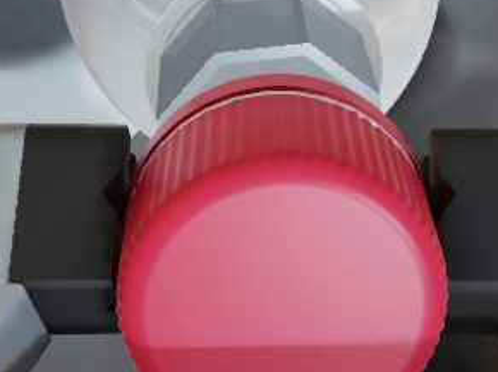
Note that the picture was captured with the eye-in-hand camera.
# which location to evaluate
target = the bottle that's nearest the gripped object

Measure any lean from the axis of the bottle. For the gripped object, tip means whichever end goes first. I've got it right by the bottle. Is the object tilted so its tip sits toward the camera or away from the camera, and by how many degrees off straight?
Tip away from the camera, 6°
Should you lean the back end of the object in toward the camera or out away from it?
away
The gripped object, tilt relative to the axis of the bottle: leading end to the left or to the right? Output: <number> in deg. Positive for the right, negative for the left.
+1
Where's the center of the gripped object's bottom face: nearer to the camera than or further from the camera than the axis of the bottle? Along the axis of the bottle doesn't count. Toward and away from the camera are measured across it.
further
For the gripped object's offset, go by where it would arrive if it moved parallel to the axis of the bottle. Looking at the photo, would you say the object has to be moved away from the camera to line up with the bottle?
No
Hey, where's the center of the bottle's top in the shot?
(273, 148)
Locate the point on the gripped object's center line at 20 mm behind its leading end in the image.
(284, 305)
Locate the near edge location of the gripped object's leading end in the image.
(262, 72)
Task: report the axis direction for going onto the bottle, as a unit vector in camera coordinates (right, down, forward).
[-0.10, -0.40, 0.91]
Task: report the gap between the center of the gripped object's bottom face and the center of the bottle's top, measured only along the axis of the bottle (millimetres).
6.1 mm
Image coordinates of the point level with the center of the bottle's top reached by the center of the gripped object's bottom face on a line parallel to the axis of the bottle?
(274, 183)
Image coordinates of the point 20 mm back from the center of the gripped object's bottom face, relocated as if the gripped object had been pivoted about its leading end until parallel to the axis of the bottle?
(290, 323)
